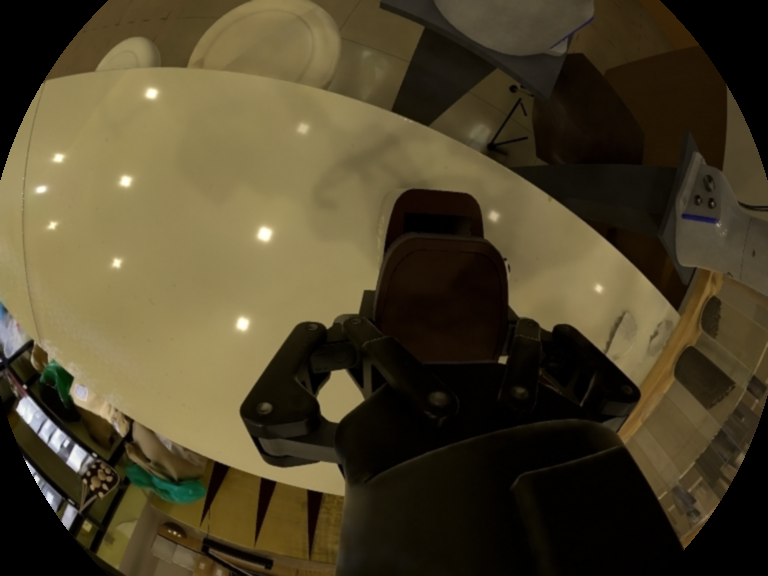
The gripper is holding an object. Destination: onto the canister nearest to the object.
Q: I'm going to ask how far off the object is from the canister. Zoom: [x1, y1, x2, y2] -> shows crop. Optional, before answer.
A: [220, 90, 540, 410]
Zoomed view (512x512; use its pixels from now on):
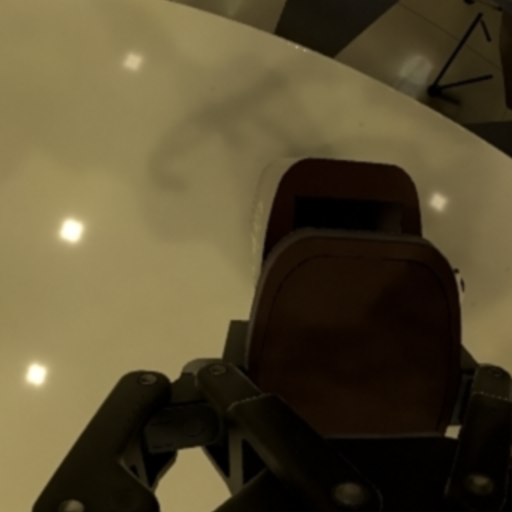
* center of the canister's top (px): [344, 280]
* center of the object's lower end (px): [349, 379]
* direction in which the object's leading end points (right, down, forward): [0.01, -0.25, 0.97]
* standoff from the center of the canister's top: 35.0 mm
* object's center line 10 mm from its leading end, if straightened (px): [357, 394]
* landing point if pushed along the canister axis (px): [327, 338]
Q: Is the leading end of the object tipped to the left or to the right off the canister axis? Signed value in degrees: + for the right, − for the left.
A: +5
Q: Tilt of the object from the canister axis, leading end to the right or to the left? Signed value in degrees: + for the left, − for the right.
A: -5
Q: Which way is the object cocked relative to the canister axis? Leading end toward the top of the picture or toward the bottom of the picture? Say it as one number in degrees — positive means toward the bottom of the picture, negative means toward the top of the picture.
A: +6
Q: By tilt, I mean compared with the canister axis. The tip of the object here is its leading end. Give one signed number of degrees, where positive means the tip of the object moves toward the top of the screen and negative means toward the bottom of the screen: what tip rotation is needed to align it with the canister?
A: 6
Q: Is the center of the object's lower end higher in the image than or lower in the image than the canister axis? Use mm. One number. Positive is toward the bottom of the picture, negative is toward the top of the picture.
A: +24.4
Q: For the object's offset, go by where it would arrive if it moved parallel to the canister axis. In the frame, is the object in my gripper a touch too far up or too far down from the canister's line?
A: down
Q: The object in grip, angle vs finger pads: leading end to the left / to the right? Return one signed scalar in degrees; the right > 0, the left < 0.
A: 0
